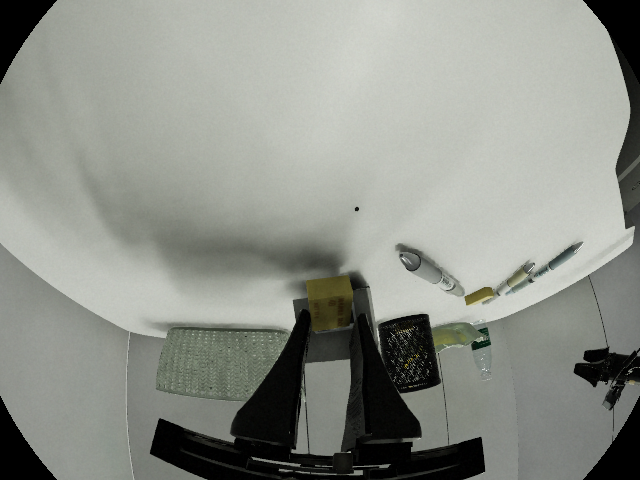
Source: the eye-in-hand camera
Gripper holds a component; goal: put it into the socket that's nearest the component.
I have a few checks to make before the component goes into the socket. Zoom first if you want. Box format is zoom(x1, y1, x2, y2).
zoom(260, 260, 400, 400)
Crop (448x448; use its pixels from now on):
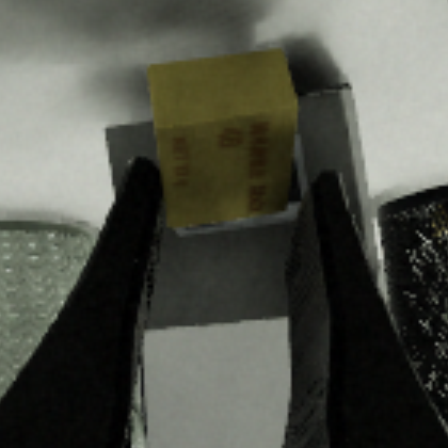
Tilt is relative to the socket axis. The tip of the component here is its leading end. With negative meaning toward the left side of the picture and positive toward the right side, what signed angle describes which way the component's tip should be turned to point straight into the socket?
+9.4°
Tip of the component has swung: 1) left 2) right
1
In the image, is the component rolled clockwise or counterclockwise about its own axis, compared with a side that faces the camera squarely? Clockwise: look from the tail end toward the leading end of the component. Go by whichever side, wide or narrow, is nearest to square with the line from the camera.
Counterclockwise
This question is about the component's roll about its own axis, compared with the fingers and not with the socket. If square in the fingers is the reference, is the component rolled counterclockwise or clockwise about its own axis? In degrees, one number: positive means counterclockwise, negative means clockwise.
12.0
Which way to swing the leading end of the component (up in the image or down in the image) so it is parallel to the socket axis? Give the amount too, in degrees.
Up, 37.5 degrees
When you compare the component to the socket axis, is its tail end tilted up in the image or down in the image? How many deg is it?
Up, 37.5 degrees
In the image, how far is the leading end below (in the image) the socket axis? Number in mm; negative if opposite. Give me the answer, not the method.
0.2
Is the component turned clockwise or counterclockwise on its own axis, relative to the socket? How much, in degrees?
Counterclockwise, 4.6 degrees
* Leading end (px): (222, 193)
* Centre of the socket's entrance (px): (236, 185)
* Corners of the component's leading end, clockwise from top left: (159, 173), (274, 156), (288, 213), (168, 231)
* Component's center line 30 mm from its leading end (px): (221, 94)
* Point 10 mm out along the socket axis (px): (226, 192)
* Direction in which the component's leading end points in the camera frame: [0.03, 0.75, 0.66]
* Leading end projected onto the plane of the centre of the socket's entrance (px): (233, 186)
